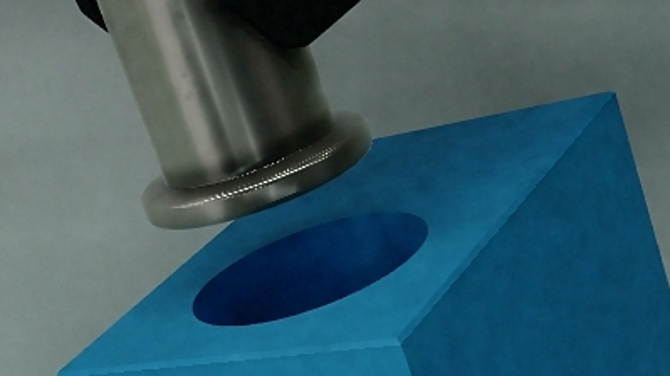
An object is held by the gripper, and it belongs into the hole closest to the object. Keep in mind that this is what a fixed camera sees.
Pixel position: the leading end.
[259, 182]
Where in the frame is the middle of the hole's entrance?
[307, 266]
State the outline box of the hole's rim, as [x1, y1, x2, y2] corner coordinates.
[192, 212, 427, 326]
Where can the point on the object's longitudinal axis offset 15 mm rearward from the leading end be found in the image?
[214, 52]
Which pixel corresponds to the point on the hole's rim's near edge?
[323, 306]
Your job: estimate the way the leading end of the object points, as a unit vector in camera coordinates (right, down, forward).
[0.35, 0.88, 0.32]
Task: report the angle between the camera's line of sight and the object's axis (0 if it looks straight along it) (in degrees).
77 degrees
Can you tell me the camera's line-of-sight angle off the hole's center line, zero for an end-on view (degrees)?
72 degrees
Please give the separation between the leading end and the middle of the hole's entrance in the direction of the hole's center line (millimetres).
11 mm
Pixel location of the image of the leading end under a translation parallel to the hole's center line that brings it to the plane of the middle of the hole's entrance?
[294, 274]
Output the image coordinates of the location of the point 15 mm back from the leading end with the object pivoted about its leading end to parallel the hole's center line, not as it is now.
[211, 54]
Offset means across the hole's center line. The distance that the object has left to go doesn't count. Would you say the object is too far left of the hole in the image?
Yes
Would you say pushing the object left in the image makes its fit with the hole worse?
Yes
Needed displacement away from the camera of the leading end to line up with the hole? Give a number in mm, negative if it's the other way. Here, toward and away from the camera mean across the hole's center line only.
1
